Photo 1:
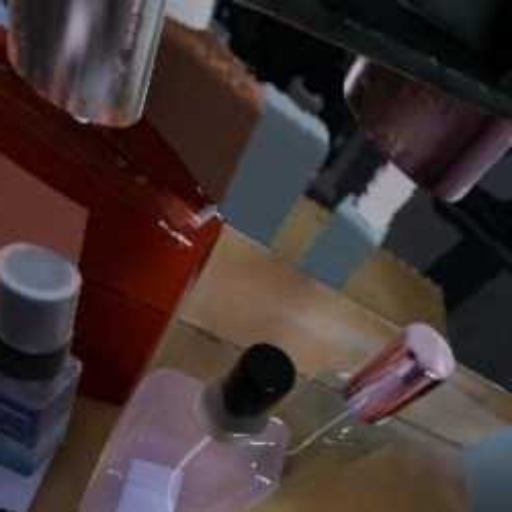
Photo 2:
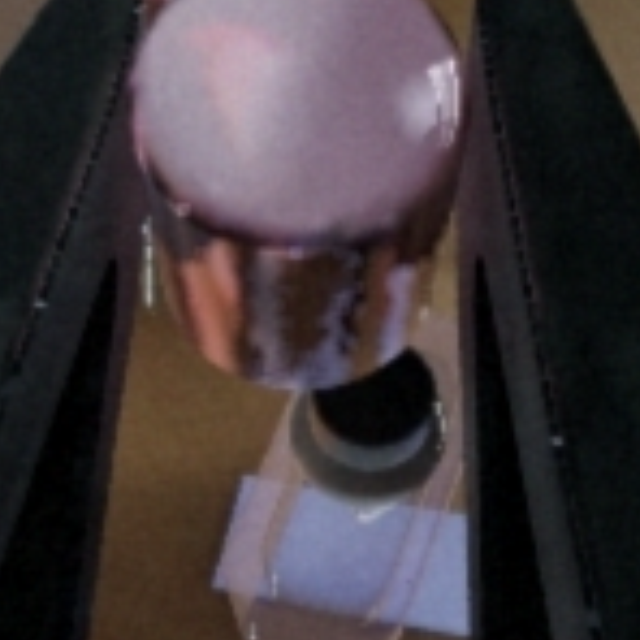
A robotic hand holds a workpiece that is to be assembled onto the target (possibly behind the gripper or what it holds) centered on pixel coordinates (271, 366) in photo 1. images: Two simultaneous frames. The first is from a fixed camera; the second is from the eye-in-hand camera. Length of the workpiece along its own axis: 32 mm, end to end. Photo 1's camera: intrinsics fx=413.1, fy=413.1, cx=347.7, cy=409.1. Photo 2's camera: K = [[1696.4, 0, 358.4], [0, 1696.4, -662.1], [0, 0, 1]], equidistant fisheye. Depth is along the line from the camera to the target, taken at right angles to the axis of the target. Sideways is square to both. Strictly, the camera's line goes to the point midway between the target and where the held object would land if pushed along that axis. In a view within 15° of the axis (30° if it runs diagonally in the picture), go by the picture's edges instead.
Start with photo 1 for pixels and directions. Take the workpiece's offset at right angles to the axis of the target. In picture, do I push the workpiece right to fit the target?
Yes
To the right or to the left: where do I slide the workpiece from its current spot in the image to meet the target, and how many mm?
To the right, 5.6 mm
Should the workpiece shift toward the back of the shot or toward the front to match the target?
Toward the front
